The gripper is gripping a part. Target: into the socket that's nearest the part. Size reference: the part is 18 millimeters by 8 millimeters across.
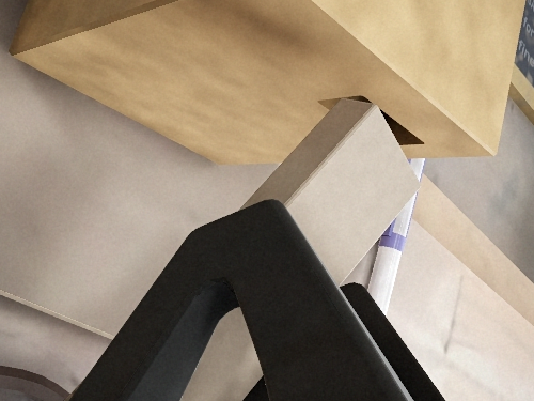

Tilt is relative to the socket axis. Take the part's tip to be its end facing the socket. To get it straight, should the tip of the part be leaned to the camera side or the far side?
Lean it 8° to the camera side.

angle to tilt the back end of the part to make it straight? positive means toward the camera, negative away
-8°

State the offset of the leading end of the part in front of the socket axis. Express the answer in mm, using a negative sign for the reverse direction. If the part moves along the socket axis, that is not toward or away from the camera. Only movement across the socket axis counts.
13

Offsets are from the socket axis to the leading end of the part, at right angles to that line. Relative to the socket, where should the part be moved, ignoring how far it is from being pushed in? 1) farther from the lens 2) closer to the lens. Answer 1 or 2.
1

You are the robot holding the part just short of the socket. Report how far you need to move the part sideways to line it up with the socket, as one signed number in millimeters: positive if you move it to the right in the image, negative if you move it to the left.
-2 mm

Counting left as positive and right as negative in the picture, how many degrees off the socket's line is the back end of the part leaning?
25°

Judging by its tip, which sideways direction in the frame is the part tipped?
Right
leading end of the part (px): (382, 142)
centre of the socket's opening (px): (372, 123)
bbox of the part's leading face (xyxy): [340, 96, 423, 186]
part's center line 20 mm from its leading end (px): (302, 235)
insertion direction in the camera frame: [0.26, -0.94, 0.24]
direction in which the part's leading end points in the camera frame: [0.65, -0.71, 0.27]
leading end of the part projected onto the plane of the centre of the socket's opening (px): (393, 97)
